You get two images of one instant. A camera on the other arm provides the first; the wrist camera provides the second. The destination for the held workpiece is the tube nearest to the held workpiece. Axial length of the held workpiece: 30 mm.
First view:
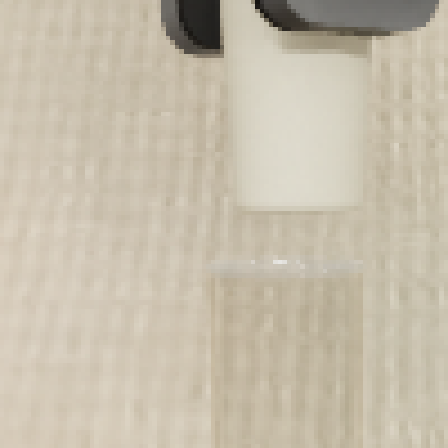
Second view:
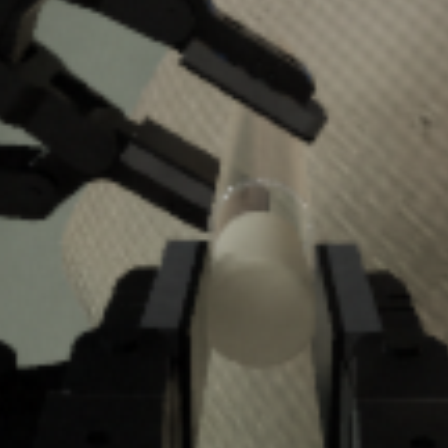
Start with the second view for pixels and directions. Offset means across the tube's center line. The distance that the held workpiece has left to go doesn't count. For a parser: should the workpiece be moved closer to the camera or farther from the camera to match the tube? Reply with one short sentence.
It should be moved closer to the camera.
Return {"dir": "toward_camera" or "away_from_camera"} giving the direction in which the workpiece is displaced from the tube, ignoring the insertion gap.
{"dir": "away_from_camera"}
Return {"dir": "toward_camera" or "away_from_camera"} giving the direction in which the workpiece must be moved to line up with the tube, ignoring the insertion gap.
{"dir": "toward_camera"}
